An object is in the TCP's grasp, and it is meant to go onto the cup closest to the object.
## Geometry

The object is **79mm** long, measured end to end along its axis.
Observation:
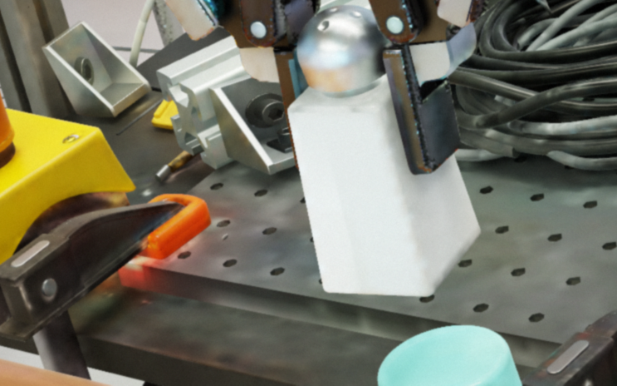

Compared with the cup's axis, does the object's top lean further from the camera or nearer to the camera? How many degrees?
Further, 1°
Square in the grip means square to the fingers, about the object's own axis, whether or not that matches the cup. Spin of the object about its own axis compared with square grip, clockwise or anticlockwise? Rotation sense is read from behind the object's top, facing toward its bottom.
Clockwise
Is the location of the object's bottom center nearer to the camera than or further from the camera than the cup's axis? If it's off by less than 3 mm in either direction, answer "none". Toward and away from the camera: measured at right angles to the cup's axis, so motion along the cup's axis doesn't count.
Further
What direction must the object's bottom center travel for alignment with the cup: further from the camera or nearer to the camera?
Nearer
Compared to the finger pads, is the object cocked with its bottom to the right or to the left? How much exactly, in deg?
0°
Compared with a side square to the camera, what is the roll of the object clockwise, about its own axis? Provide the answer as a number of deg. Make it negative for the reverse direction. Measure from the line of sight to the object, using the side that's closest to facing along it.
34
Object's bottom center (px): (403,263)
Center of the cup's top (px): (441,359)
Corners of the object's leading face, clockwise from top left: (377,230), (483,233), (431,298), (322,294)
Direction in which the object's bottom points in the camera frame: [0.25, 0.87, 0.43]
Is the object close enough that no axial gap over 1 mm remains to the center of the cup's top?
No
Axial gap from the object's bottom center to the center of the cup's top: 26.8 mm
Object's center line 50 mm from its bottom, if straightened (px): (360,108)
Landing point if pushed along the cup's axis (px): (425,342)
